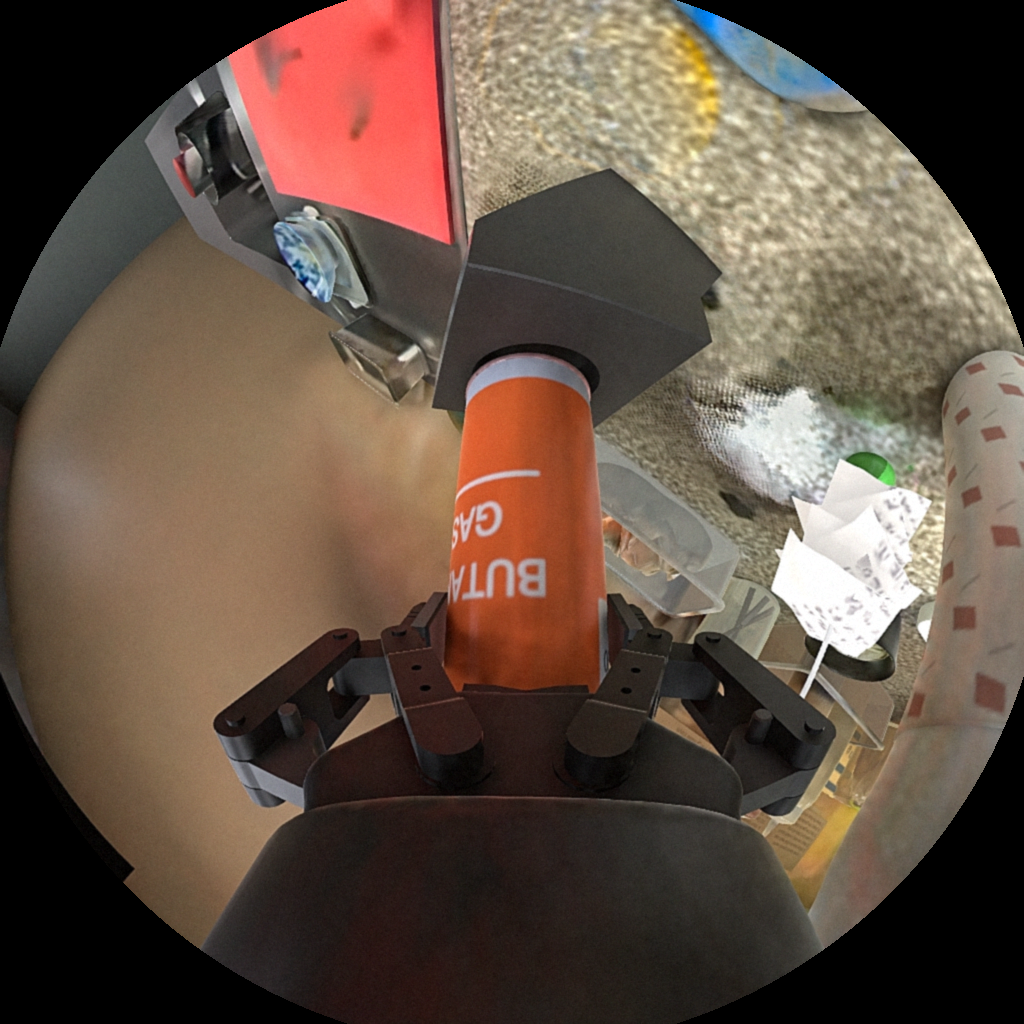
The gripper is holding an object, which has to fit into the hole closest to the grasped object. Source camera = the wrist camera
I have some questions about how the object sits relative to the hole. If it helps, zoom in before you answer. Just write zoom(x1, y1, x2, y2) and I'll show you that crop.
zoom(230, 330, 760, 860)
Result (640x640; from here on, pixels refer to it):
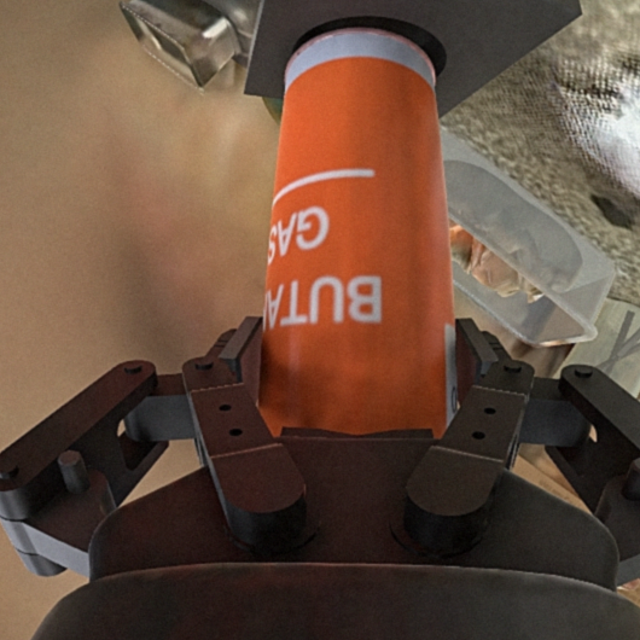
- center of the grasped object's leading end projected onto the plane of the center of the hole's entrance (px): (360, 66)
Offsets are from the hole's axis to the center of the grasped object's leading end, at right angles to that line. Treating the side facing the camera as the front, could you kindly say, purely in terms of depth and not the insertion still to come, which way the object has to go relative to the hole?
Toward the front
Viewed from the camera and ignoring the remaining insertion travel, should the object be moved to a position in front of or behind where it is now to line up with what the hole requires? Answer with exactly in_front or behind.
in_front
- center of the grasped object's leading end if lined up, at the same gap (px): (369, 76)
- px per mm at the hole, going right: 2.3
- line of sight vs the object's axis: 48°
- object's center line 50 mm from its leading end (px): (359, 180)
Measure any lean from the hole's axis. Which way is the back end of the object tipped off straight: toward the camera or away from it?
The back end is tipped toward the camera.
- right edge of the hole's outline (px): (445, 64)
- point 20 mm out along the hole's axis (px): (368, 101)
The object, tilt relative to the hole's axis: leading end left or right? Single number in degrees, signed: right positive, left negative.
-2
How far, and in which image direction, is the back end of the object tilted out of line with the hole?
2° to the right
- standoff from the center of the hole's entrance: 0.0076 m
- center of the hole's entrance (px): (369, 61)
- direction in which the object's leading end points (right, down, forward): [0.02, -0.91, 0.41]
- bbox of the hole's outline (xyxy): [292, 16, 446, 94]
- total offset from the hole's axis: 0.0064 m
